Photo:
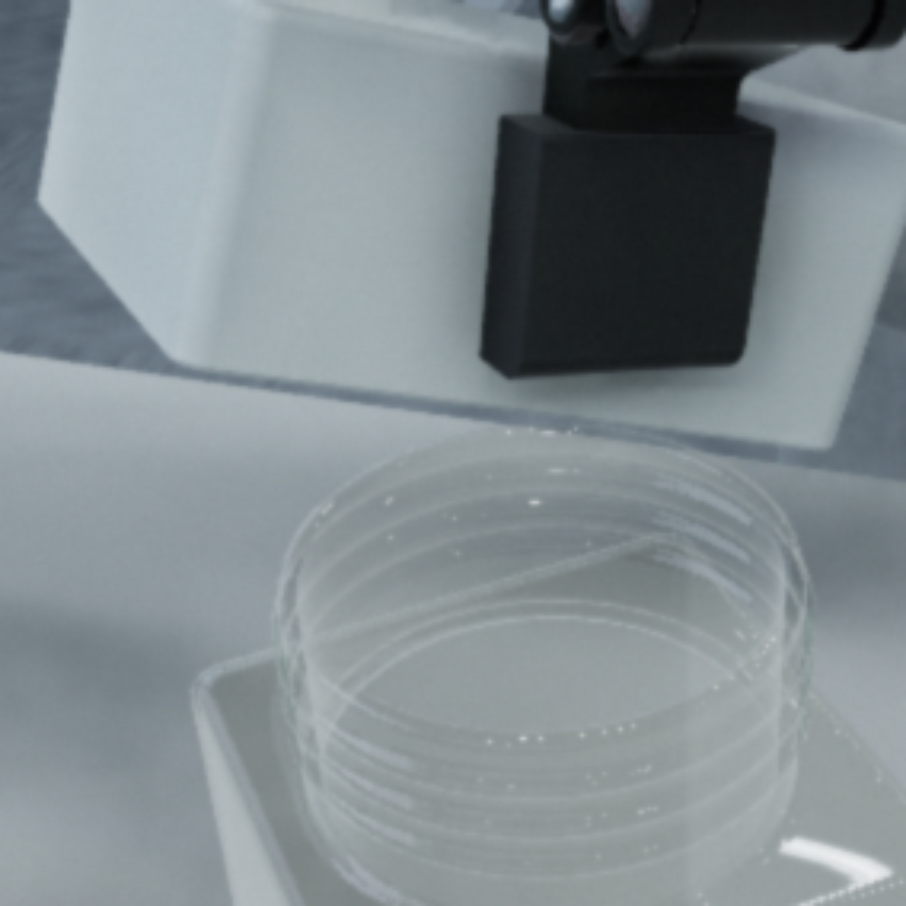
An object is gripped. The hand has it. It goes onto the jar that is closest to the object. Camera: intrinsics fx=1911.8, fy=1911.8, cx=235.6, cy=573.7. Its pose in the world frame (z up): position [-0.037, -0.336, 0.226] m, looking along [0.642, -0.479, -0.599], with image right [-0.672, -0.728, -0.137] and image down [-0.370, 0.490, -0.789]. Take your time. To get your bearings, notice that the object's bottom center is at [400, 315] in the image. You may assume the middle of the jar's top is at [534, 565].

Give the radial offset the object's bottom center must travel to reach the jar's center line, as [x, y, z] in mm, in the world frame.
[-18.8, 4.9, 0.0]
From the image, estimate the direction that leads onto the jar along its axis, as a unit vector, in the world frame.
[0.00, 0.00, -1.00]
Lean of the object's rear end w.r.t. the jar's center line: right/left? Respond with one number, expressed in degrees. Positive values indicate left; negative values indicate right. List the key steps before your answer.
Bottom at [400, 315]
20 mm back along its center line: [454, 91]
If it were straight, that would be at [380, 106]
The difference has a component of 74.7 px right
At about 11.88 px/mm, that's 74.7 / 11.88 = 6.3 mm
Its rear end leans asin(6.3 / 20) = 18° that way, so its bottom points left
=> -18
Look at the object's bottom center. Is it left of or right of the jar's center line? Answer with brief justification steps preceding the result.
Bottom at [400, 315], jar at [534, 565]
Gap along the axis ≈ 16.6 mm
Pushed straight on, it lands at [415, 467]
Its miss has a component of 110.9 px left
Scale that way ≈ 11.06 px/mm
Offset = 110.9 / 11.06 = 10.0 mm
=> left
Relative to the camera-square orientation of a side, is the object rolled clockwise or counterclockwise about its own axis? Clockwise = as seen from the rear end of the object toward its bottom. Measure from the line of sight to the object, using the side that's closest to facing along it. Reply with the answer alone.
counterclockwise
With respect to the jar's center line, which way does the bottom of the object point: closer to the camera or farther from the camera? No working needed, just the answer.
closer
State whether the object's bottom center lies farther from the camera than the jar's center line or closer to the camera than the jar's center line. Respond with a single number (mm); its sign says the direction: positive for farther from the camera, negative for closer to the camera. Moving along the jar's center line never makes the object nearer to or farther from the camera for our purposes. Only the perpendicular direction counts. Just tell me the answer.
+16.6
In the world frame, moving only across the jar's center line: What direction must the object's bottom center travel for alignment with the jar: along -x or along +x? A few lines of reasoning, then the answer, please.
Move right ≈ 10.0 mm, along [-0.72, -0.70, 0.00]
Move farther from the camera ≈ -16.6 mm, along [0.70, -0.72, 0.00]
x: 10.0 × -0.72 + -16.6 × 0.7 = -18.8 mm
=> -x
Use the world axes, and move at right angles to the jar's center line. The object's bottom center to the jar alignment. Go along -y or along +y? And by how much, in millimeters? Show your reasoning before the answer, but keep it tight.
Move right ≈ 10.0 mm, along [-0.72, -0.70, 0.00]
Move farther from the camera ≈ -16.6 mm, along [0.70, -0.72, 0.00]
y: 10.0 × -0.7 + -16.6 × -0.72 = 5.0 mm
=> 5.0 mm +y
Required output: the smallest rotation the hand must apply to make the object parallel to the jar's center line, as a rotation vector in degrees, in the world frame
[-26, 1, 0]
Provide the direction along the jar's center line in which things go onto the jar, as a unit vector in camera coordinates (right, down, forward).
[0.14, 0.79, 0.60]
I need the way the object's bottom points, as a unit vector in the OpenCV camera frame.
[-0.20, 0.92, 0.34]
